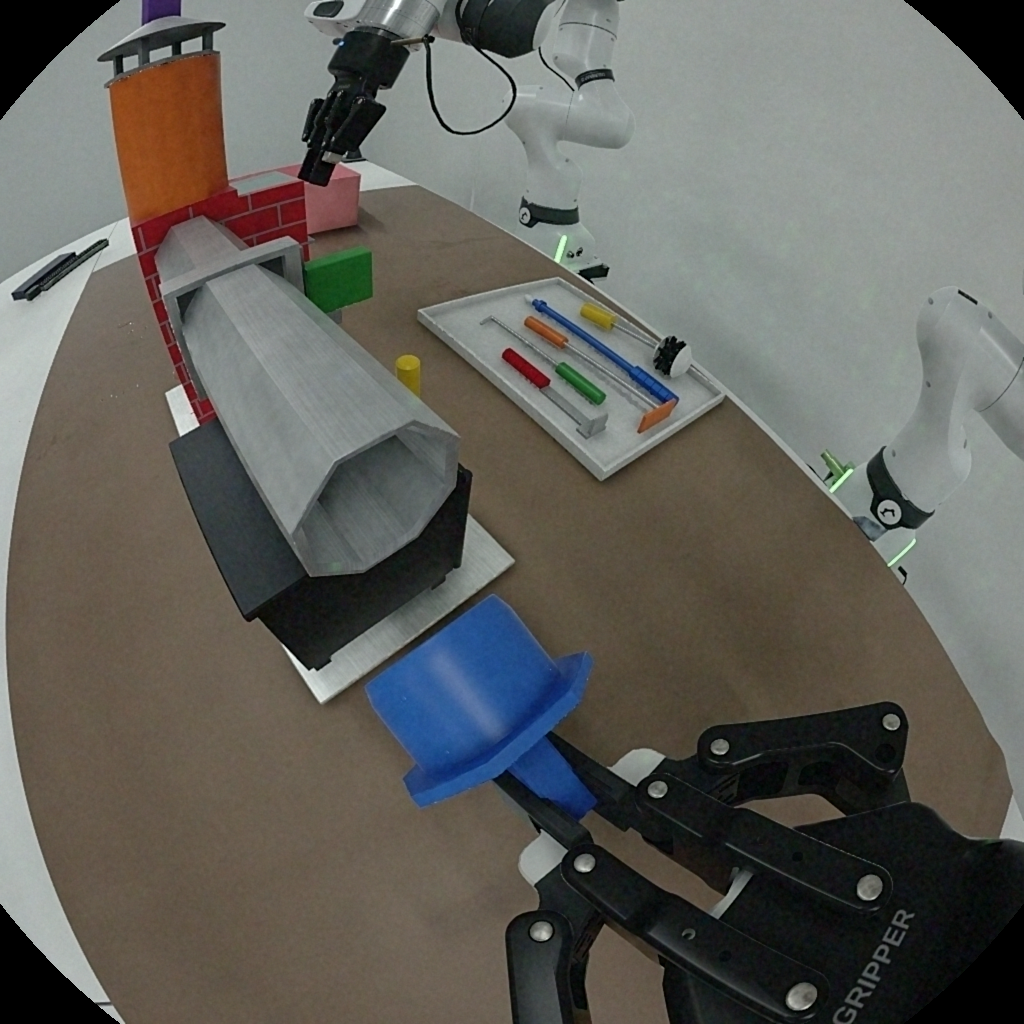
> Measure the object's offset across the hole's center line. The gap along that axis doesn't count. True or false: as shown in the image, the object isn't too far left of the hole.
False

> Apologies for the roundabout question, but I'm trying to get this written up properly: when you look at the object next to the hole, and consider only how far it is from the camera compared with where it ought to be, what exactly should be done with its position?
Move it closer to the camera

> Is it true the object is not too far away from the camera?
No

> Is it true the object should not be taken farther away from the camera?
Yes

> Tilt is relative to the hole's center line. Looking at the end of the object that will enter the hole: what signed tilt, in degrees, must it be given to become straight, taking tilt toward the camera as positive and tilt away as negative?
-13.7°

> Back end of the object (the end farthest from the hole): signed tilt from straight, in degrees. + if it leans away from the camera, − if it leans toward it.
13.7°

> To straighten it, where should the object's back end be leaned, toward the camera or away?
It should be leaned toward the camera.
